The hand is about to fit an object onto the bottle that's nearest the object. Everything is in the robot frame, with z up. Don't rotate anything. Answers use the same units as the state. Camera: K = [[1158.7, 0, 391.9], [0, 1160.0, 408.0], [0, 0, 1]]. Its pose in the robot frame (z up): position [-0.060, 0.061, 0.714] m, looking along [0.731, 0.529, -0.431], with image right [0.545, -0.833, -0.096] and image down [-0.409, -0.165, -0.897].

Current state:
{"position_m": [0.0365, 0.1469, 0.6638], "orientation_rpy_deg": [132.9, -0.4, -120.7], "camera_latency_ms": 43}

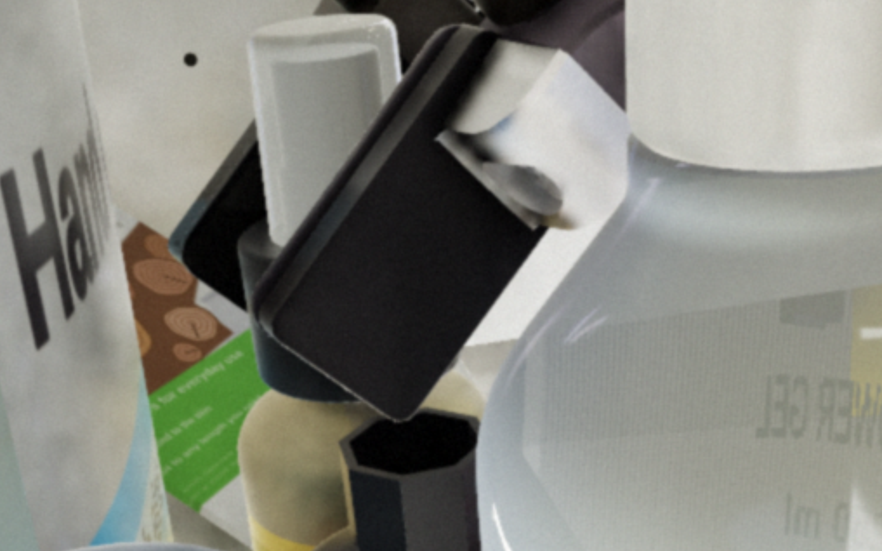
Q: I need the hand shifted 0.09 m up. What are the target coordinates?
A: [0.0365, 0.1469, 0.7538]
